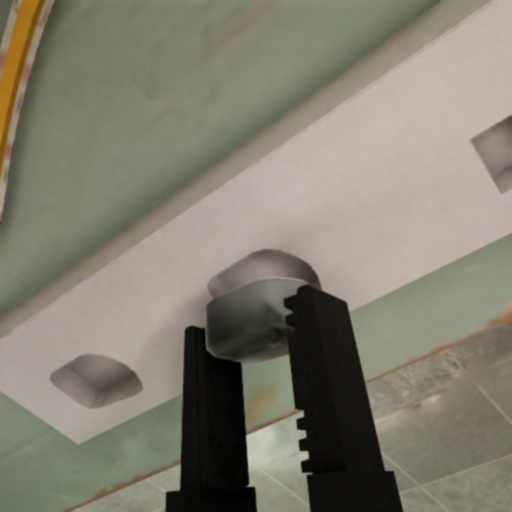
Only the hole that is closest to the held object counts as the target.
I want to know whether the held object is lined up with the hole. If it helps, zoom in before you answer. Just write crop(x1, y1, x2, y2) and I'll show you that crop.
crop(140, 190, 360, 410)
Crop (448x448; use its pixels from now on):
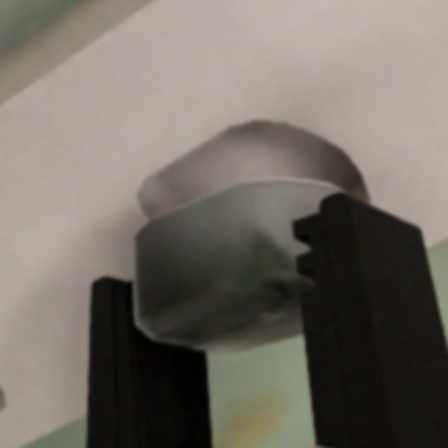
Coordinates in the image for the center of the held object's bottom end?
(255, 211)
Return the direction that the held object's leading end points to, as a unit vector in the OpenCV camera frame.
[-0.08, -0.90, 0.43]
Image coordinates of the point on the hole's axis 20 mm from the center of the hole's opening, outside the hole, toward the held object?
(245, 308)
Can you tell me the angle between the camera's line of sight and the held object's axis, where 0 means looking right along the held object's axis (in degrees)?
69
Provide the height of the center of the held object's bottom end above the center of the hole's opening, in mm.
6.4
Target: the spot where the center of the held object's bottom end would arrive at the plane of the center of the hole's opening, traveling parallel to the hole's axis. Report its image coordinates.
(258, 180)
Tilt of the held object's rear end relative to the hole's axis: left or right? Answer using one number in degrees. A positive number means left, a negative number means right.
-11
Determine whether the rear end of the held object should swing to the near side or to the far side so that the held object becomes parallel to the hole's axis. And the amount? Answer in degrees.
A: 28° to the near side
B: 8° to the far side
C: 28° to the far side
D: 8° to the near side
A
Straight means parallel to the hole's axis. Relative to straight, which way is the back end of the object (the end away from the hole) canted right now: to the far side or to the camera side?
Far side
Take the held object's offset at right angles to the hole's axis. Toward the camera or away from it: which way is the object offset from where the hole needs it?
Toward
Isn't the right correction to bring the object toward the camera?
No
